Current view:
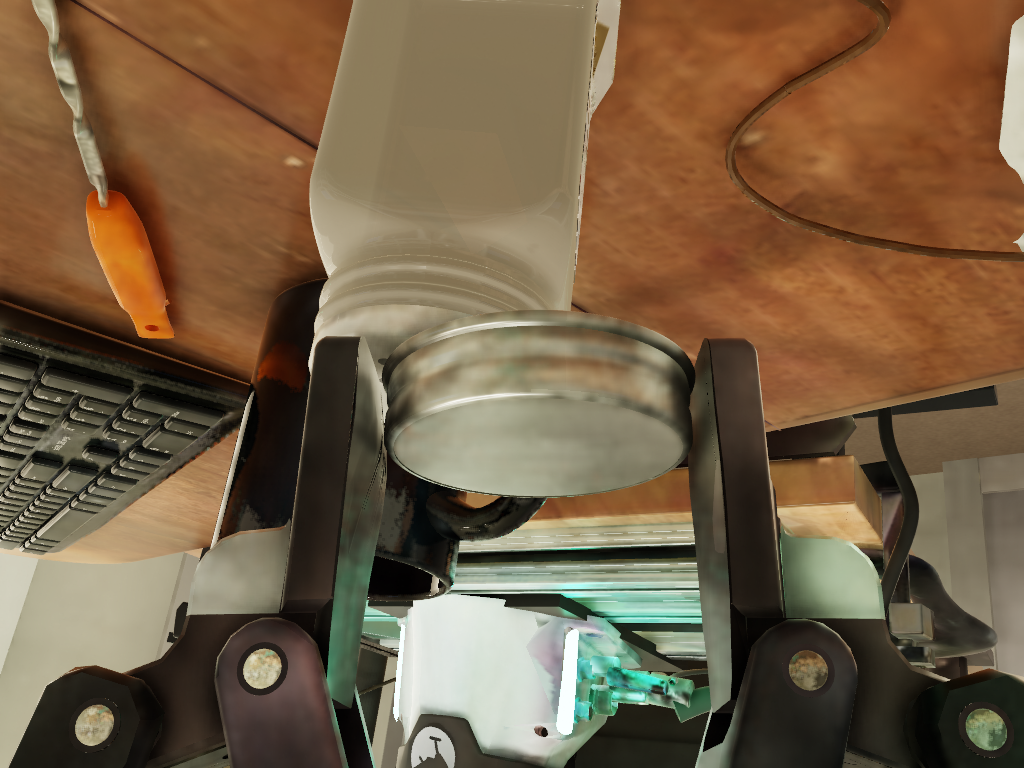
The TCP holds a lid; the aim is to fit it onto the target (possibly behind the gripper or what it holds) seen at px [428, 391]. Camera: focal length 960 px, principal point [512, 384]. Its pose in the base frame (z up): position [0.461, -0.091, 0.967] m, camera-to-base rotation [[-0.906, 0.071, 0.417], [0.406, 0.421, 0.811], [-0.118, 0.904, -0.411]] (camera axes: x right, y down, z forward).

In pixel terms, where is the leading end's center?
[537, 380]
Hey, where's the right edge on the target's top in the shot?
[548, 409]
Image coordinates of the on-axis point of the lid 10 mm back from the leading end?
[537, 446]
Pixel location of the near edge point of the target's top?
[429, 337]
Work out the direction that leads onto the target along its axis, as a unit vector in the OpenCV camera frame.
[0.12, -0.90, 0.41]
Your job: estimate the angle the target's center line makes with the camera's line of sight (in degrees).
67
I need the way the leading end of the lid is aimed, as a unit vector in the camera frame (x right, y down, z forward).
[0.01, -0.91, 0.40]
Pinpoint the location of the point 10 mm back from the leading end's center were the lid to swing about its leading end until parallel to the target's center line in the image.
[530, 445]
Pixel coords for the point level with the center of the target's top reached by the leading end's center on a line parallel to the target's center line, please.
[540, 361]
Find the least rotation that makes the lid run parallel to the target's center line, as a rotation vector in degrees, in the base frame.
[3, 5, 0]
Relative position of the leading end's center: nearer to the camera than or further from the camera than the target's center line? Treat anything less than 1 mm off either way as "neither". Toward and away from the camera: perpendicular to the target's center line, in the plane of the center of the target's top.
nearer
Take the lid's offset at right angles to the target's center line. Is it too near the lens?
Yes
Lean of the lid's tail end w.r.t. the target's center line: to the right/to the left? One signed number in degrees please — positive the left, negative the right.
-6
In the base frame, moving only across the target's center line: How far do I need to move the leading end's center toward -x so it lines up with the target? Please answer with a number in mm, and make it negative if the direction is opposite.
-23
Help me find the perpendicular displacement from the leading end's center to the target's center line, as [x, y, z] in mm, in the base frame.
[22.5, 6.9, 0.0]
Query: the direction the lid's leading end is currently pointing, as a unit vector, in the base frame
[0.09, -0.05, -0.99]
